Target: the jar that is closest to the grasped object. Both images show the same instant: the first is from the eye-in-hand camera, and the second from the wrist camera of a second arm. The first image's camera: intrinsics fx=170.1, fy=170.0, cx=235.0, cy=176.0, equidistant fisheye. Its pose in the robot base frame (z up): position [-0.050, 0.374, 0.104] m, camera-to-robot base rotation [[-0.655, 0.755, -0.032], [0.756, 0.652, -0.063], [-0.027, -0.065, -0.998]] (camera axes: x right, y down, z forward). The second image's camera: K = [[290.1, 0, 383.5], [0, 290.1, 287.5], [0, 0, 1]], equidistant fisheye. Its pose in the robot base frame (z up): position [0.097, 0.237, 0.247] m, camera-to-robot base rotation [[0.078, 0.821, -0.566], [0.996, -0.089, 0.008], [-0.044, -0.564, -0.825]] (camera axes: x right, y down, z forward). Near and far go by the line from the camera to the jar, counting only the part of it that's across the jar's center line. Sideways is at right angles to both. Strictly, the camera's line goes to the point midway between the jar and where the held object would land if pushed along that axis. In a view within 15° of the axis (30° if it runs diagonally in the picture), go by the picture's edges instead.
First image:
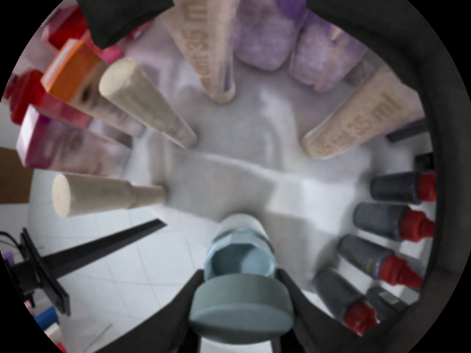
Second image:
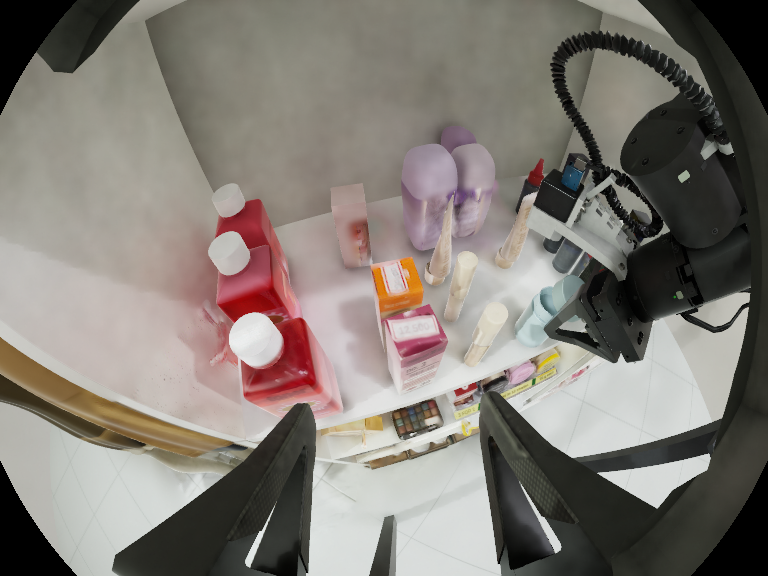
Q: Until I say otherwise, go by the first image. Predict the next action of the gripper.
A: Swing the grasped object's tail end 18° to the near side, pivoting on its leading end. Move the grasped object 9.8 mm to the near side. Then push it straight on.

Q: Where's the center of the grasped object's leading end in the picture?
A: (241, 301)

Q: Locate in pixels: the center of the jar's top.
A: (240, 273)

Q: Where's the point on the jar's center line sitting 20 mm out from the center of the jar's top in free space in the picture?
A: (240, 297)

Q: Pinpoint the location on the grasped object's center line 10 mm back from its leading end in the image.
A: (242, 319)

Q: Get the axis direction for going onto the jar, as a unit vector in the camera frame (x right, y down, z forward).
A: [0.03, 0.06, 1.00]

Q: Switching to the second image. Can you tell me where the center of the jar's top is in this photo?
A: (554, 301)

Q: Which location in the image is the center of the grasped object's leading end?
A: (566, 301)

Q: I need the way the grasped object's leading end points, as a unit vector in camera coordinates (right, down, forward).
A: [-0.20, 0.37, 0.91]

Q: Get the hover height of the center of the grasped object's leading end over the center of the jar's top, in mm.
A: 9.7

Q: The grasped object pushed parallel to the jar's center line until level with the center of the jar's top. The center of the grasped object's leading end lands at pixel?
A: (562, 306)

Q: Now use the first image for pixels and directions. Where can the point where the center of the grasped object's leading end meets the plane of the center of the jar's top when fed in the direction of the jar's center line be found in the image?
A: (241, 289)

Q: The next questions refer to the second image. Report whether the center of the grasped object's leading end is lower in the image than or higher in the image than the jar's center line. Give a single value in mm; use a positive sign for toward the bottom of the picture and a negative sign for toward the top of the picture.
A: 9.7

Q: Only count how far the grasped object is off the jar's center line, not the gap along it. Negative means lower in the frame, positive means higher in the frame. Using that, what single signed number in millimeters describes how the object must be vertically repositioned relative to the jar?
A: +9.7 mm

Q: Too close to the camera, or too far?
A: Too far.

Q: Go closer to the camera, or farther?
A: Closer.
